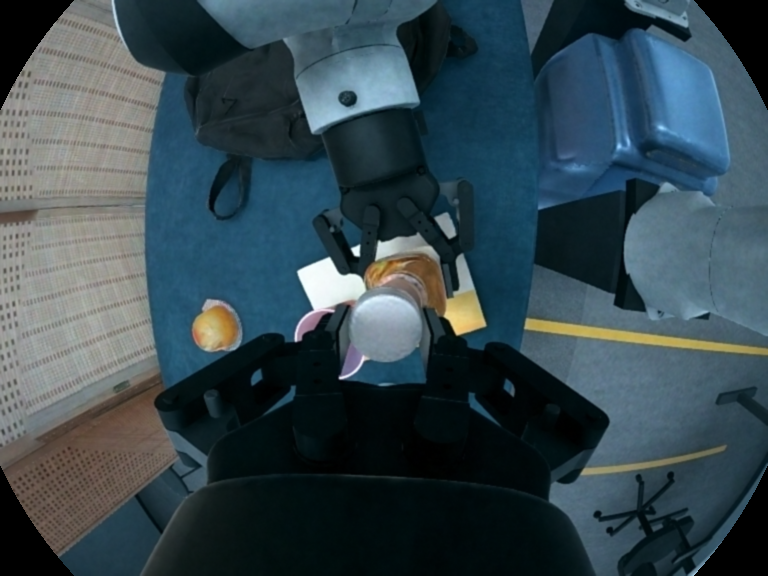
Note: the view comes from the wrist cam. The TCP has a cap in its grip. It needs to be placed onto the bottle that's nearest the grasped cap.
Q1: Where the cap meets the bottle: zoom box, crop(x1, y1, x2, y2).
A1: crop(340, 260, 440, 360)
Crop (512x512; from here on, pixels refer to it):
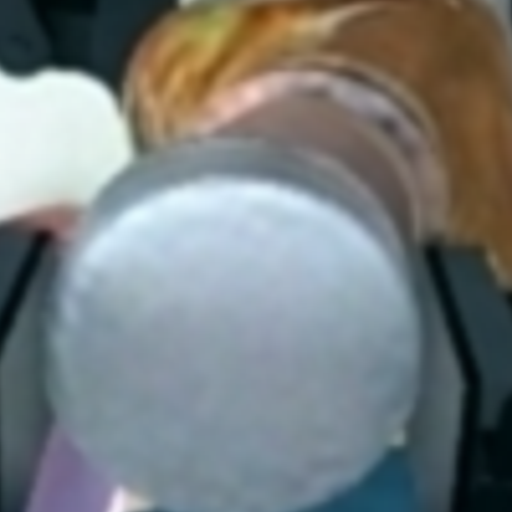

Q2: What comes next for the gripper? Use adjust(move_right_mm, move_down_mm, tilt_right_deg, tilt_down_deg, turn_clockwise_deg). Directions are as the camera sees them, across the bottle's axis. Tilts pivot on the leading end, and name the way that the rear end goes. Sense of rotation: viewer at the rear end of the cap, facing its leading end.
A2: adjust(2.0, -1.5, -11, -6, 0)
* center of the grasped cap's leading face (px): x=234, y=298
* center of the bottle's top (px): x=288, y=236
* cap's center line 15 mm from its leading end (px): x=232, y=354
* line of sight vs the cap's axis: 22 degrees
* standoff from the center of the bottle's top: 23.0 mm
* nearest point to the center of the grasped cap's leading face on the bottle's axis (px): x=252, y=286
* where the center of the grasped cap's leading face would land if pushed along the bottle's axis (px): x=273, y=246
